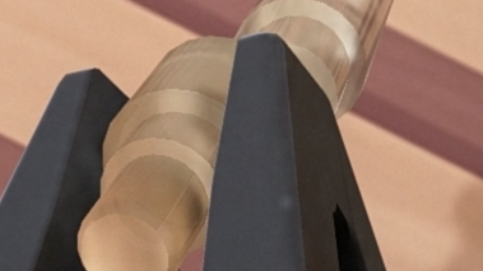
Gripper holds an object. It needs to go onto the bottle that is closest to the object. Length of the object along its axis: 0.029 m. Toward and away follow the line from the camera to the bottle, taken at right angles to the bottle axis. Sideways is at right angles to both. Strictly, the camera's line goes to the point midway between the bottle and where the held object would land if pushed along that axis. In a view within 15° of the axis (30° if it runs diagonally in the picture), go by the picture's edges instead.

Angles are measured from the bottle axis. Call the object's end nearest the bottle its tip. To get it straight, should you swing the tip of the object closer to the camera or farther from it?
farther
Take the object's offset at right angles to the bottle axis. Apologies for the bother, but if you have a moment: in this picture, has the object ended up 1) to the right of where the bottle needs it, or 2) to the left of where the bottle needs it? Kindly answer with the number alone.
2
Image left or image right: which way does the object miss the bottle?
Image left
